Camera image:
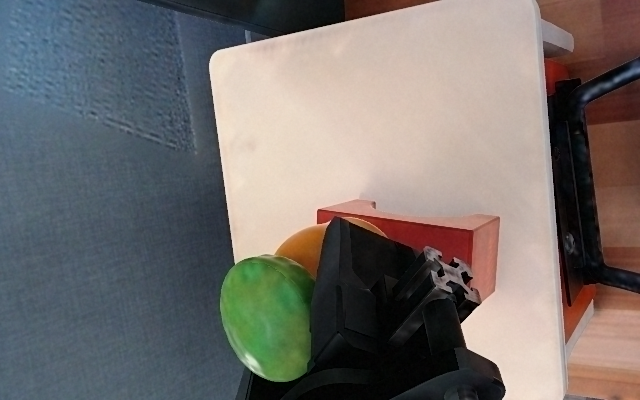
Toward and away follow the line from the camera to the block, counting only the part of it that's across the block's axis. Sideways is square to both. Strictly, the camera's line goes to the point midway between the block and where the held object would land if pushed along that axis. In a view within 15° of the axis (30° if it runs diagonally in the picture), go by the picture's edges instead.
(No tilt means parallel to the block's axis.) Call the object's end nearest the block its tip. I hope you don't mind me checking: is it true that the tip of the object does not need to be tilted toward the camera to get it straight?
Yes
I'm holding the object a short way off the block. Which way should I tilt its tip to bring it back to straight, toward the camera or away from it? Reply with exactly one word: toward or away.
away
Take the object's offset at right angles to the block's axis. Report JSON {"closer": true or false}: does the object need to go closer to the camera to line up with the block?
{"closer": false}
